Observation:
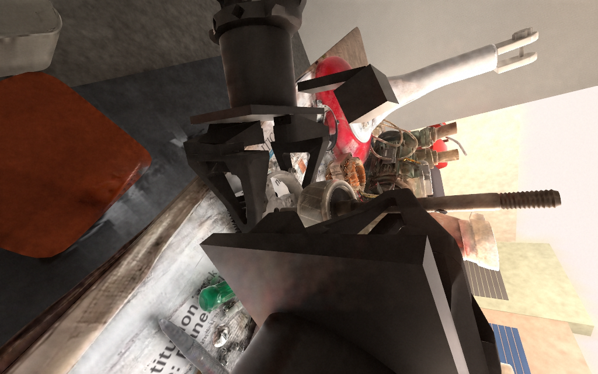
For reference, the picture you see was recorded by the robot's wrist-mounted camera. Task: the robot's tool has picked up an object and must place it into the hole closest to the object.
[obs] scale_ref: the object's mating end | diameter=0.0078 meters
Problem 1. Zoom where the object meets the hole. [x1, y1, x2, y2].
[240, 150, 340, 250]
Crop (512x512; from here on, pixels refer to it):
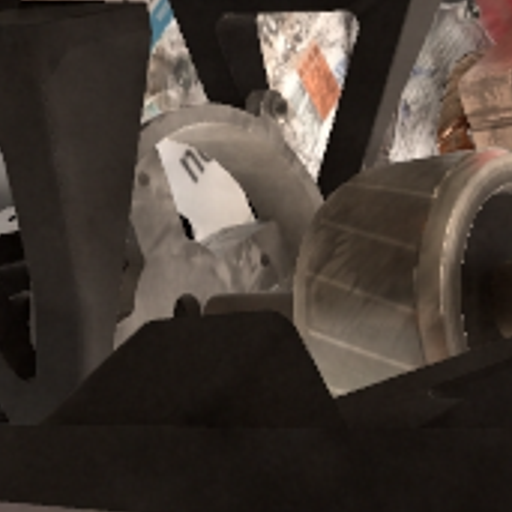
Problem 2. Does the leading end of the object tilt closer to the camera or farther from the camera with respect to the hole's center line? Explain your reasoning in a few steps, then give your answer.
If it were straight, the object would be seen about 50° from end-on
It's seen about 41° from end-on
Its rear end leans 50 - 41 = 9° closer to the camera, so its leading end points farther from the camera
Answer: Farther
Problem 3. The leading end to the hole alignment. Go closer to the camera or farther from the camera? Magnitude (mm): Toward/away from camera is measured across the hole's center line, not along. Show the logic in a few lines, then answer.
Leading end at [219, 315], hole at [187, 314]
Gap along the axis ≈ 11.0 mm
Pushed straight in, it lands at [175, 317]
Its miss has a component of 12.9 px closer to the camera
Scale that way ≈ 3.46 px/mm
Offset = 12.9 / 3.46 = 3.7 mm
Answer: 3.7 mm farther
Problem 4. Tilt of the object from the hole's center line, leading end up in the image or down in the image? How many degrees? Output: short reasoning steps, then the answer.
Leading end at [219, 315]
50 mm back along its center line: [432, 304]
If it were straight, that would be at [458, 300]
The difference has a component of 2.8 px down in the image
At about 6.38 px/mm, that's 2.8 / 6.38 = 0.4 mm
Its rear end leans asin(0.4 / 50) = 0° that way
Answer: 0 degrees
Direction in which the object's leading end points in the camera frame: [-0.71, 0.11, 0.69]
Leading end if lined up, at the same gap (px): [231, 311]
